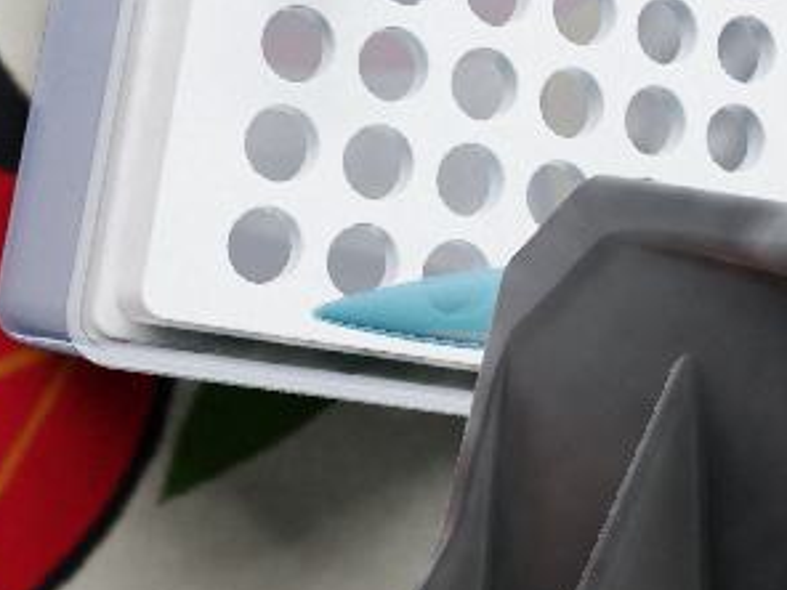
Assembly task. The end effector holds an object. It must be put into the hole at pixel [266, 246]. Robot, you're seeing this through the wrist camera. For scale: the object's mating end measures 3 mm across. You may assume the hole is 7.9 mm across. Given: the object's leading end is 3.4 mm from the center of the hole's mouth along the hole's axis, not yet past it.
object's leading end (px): (318, 312)
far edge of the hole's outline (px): (303, 246)
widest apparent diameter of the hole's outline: 78 px
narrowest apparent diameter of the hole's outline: 74 px
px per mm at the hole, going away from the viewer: 9.6
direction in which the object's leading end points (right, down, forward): [-0.47, 0.11, 0.88]
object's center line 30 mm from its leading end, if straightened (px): (434, 316)
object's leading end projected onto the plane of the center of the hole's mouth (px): (307, 312)
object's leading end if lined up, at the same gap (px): (276, 245)

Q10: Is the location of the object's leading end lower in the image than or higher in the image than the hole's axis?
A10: lower

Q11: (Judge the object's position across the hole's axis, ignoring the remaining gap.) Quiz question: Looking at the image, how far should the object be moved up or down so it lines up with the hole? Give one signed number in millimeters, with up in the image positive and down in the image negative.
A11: +6.7 mm

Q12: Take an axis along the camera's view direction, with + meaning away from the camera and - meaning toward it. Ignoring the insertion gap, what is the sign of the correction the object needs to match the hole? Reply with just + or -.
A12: -

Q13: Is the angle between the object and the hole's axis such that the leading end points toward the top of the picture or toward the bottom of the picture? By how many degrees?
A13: down, 1 degree

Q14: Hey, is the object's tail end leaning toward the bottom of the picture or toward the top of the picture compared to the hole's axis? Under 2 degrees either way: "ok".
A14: ok

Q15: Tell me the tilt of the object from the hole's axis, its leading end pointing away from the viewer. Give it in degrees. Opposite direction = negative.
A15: -1

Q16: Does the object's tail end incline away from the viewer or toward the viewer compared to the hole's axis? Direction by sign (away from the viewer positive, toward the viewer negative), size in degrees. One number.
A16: +1
